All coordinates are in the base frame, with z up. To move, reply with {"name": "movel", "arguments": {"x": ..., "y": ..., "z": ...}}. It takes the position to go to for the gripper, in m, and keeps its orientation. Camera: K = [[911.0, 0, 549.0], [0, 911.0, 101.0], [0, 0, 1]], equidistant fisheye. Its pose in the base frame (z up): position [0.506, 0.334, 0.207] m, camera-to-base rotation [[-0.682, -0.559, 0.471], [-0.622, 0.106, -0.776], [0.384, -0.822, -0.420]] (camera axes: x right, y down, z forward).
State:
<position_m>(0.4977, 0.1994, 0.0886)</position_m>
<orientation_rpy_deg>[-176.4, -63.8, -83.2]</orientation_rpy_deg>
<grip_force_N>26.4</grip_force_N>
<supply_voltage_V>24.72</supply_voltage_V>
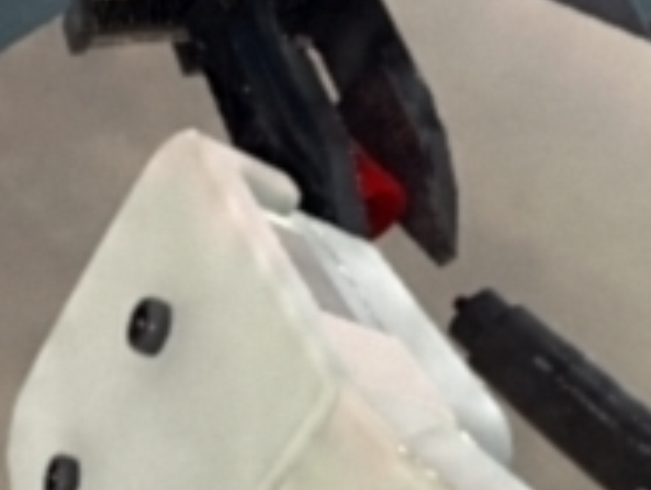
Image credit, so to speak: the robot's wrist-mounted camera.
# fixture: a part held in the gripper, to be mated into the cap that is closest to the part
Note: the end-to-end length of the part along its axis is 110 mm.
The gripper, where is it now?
(0.4977, 0.1994, 0.0886)
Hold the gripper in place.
{"name": "movel", "arguments": {"x": 0.4977, "y": 0.1994, "z": 0.0886}}
